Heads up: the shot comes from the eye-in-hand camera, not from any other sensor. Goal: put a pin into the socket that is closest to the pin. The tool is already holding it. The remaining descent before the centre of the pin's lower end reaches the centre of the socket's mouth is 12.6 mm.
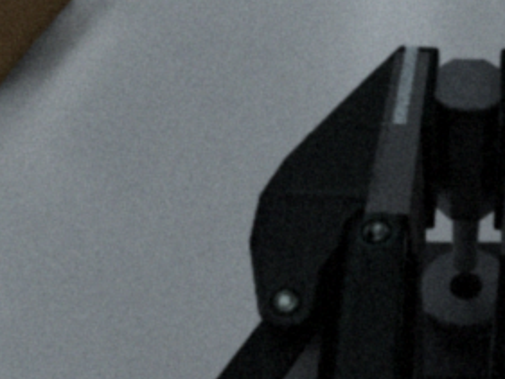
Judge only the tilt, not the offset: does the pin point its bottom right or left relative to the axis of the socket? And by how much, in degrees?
left, 1°

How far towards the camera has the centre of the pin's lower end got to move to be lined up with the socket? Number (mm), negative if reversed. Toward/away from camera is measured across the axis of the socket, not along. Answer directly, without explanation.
-2.0

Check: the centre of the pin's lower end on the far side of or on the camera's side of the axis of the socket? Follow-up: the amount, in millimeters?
camera's side, 2.0 mm

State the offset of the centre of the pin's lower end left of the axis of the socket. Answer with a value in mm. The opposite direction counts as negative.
+0.2

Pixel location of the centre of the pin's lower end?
[464, 264]

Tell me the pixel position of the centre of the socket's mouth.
[466, 285]

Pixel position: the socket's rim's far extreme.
[465, 274]

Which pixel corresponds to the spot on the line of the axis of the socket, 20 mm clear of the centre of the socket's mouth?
[465, 239]

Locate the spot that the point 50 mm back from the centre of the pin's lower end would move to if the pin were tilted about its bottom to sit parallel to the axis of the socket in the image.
[461, 103]

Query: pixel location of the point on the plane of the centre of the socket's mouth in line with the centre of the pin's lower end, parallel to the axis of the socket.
[465, 292]
